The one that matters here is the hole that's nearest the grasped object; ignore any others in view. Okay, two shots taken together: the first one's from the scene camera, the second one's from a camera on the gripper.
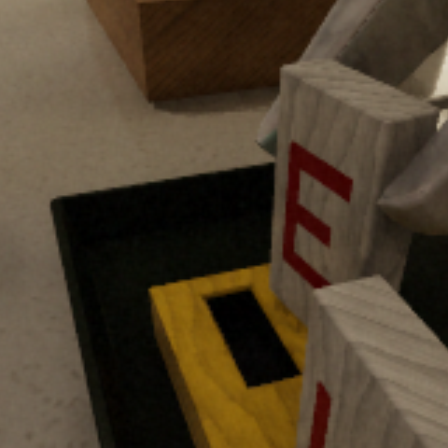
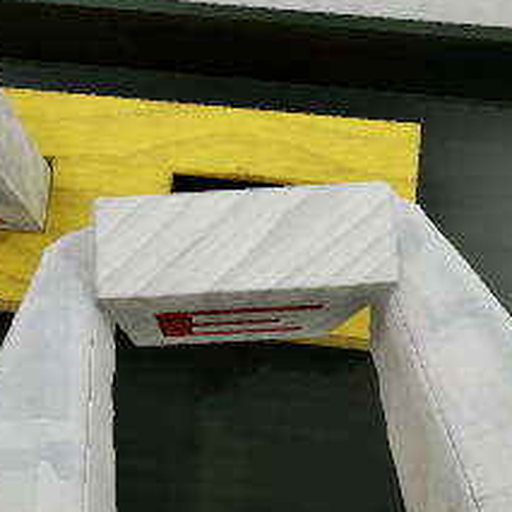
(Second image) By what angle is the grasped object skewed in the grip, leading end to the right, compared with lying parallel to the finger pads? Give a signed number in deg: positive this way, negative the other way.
0
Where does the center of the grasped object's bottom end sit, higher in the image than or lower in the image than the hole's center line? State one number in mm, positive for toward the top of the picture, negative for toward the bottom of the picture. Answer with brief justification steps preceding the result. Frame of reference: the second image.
Leading end at [229, 307], hole at [266, 216]
Gap along the axis ≈ 3.1 mm
Pushed straight in, it lands at [229, 309]
Its miss has a component of 92.5 px toward the bottom of the picture
Scale that way ≈ 5.5 px/mm
Offset = 92.5 / 5.5 = 16.8 mm
So: -16.8
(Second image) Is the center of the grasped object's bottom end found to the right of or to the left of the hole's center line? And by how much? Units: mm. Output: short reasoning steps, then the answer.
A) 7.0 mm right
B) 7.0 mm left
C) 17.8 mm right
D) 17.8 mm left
Leading end at [229, 307], hole at [266, 216]
Gap along the axis ≈ 3.1 mm
Pushed straight in, it lands at [229, 309]
Its miss has a component of 39.2 px to the left
Scale that way ≈ 5.63 px/mm
Offset = 39.2 / 5.63 = 7.0 mm
So: B
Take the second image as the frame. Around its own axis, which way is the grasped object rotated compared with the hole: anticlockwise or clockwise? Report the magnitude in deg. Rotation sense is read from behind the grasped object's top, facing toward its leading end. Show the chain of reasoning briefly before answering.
Across its leading end, its midline runs from [131, 312] to [327, 301]
Matched to the hole, that would run from [132, 296] to [327, 317]
So it's rolled about 9° anticlockwise
So: 9° anticlockwise
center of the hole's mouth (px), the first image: [249, 330]
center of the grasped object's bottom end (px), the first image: [323, 318]
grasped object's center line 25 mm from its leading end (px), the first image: [335, 230]
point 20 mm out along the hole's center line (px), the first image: [251, 265]
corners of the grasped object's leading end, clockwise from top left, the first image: [267, 289], [305, 276], [387, 352], [344, 369]
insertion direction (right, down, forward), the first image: [0.01, 0.75, 0.67]
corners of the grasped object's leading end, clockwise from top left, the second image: [130, 278], [325, 267], [330, 336], [133, 346]
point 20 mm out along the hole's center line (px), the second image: [274, 185]
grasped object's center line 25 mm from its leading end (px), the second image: [234, 284]
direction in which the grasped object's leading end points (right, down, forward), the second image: [0.05, 0.15, 0.99]
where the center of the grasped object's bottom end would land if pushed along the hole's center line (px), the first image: [322, 328]
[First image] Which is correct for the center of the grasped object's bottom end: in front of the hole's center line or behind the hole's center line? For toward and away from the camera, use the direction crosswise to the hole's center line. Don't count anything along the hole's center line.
behind
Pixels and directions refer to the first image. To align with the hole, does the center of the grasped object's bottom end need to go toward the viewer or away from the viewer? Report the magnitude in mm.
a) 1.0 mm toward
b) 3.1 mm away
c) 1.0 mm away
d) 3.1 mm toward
d
